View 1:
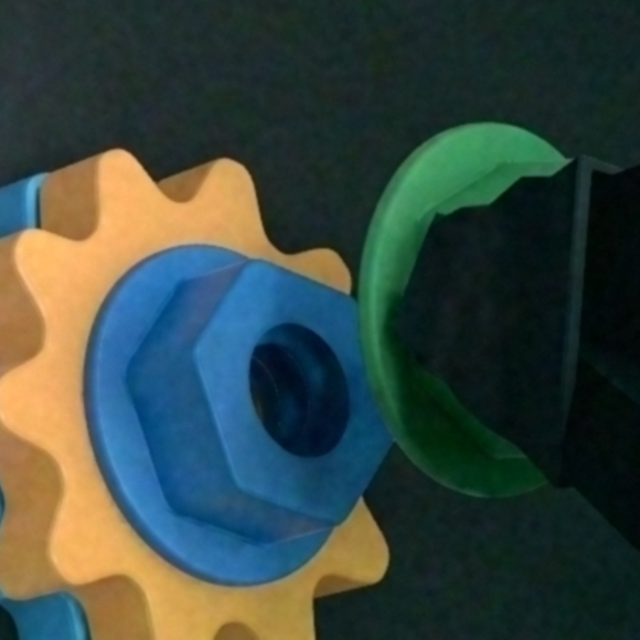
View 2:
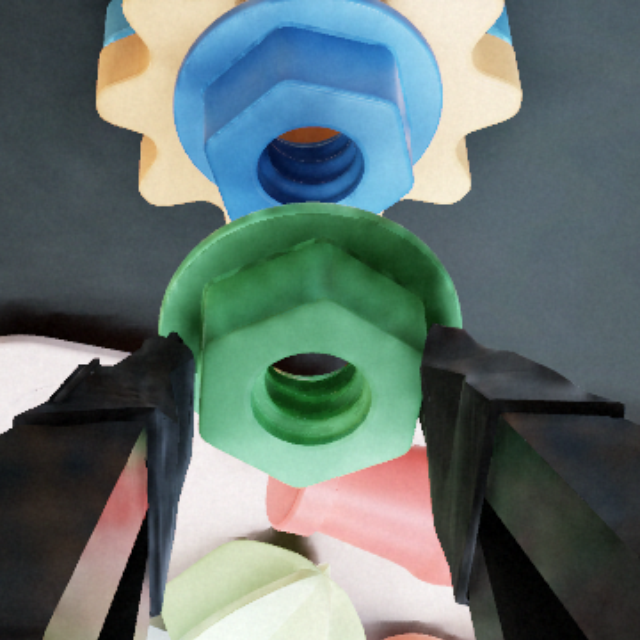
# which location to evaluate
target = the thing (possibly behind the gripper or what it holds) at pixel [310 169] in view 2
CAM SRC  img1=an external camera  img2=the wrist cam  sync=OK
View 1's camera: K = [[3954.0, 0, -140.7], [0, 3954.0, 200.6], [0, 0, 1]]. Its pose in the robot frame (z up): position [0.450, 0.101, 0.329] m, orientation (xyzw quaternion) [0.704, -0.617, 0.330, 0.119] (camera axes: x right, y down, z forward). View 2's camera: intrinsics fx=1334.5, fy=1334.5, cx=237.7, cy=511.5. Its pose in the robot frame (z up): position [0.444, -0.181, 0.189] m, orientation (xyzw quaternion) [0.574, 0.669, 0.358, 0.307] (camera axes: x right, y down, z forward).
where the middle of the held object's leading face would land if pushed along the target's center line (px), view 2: (303, 186)
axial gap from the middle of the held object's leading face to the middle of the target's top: 24 mm
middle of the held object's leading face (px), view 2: (309, 330)
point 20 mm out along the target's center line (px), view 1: (452, 347)

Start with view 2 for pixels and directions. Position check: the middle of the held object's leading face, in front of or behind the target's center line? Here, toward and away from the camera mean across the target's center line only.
behind

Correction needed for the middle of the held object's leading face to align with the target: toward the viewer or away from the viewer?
toward
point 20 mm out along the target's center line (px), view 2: (315, 290)
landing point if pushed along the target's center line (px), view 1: (303, 363)
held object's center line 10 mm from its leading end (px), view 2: (310, 386)

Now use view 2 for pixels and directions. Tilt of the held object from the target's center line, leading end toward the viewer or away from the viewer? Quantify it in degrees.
away, 11 degrees

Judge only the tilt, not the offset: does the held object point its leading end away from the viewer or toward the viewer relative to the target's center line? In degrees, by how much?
away, 11 degrees
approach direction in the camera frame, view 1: [-0.61, 0.24, 0.75]
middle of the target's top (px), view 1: (301, 391)

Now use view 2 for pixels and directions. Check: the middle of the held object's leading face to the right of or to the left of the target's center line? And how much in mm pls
left, 1 mm

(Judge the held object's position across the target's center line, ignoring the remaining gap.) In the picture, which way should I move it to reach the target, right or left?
right
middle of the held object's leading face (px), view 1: (482, 309)
